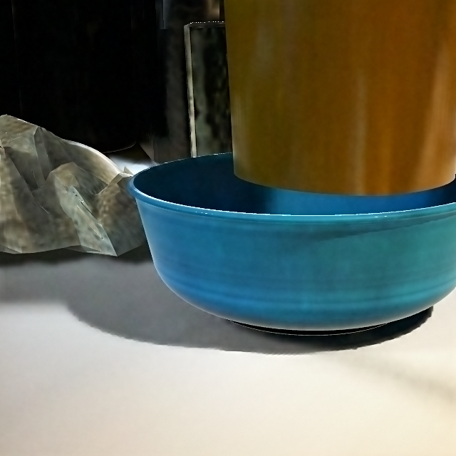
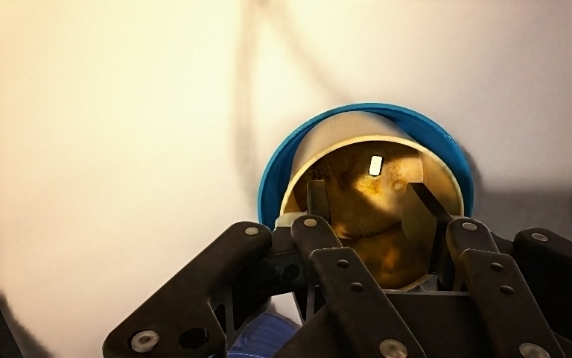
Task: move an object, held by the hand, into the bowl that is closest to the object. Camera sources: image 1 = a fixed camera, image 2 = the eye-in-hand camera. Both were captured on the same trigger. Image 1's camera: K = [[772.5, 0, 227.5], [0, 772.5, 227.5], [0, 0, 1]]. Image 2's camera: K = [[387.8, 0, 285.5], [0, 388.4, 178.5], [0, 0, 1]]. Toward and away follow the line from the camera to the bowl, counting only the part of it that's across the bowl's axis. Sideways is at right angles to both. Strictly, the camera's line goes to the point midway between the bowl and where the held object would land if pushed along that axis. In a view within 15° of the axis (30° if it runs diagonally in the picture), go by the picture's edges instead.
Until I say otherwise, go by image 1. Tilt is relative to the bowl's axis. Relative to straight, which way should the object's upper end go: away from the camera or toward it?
Its upper end should go toward the camera.

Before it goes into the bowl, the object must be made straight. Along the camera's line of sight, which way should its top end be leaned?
Toward the camera

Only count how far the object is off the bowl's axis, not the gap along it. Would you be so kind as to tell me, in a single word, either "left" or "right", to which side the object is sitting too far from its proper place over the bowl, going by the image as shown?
right

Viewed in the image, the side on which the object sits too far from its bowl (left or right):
Right

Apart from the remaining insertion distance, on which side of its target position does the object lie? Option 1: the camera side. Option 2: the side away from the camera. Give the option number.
1
